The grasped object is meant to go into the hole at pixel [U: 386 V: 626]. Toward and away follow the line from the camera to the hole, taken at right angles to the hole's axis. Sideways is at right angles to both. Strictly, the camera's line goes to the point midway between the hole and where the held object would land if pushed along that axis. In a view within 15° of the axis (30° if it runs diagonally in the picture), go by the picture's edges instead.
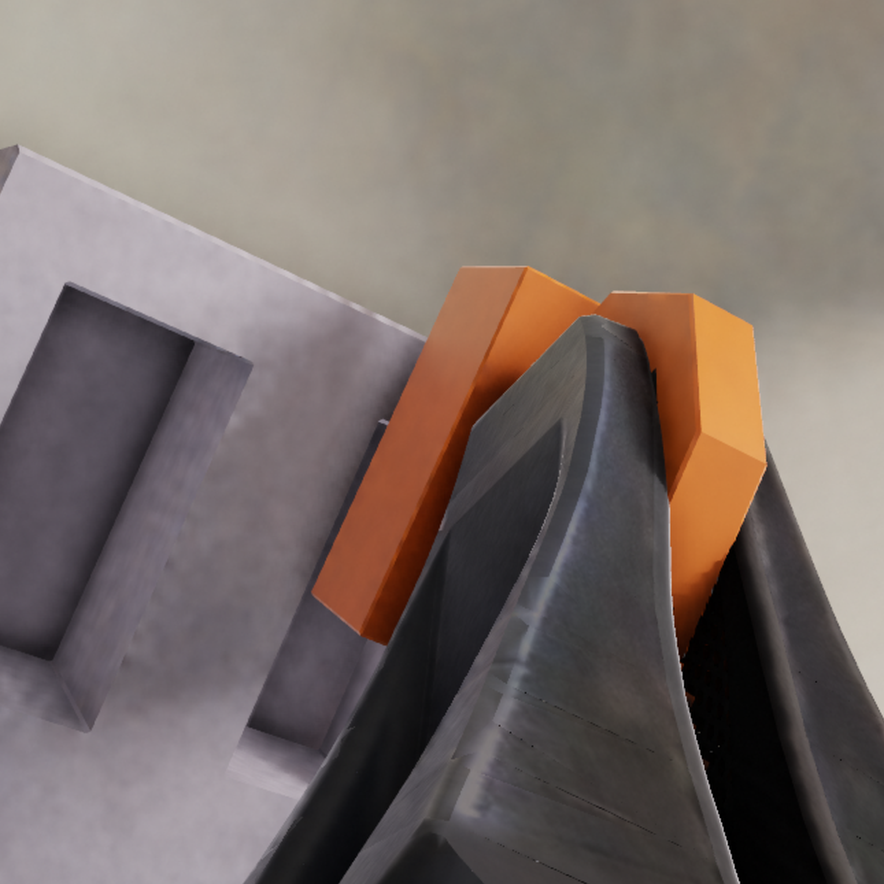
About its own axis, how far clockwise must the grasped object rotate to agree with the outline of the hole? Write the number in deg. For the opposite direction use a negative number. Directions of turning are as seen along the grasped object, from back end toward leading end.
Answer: -1

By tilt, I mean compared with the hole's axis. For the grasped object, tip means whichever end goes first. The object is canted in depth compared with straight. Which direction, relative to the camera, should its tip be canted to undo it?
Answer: Toward the camera

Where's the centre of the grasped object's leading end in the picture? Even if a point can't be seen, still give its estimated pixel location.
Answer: (455, 460)

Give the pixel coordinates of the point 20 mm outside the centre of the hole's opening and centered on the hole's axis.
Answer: (448, 672)

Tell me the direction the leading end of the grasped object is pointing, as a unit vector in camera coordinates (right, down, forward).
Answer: [-0.36, -0.06, 0.93]

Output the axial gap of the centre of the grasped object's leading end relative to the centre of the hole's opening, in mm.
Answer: 8 mm

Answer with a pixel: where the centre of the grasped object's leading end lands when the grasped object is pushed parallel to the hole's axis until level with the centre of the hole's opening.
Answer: (430, 450)

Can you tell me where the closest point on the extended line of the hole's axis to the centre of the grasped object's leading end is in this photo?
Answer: (409, 643)
